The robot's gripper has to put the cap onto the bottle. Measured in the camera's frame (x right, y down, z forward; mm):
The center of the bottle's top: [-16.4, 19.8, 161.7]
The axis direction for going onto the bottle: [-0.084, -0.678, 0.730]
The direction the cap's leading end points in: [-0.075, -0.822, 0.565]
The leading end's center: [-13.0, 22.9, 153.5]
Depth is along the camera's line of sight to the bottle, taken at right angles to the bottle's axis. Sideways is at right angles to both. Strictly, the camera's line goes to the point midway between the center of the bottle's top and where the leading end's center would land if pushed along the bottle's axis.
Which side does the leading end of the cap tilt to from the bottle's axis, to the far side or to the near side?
Near side
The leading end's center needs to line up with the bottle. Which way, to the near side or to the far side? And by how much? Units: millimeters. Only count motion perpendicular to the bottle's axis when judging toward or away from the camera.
Far side, 3.5 mm
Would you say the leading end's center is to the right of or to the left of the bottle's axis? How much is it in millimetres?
Right, 2.5 mm
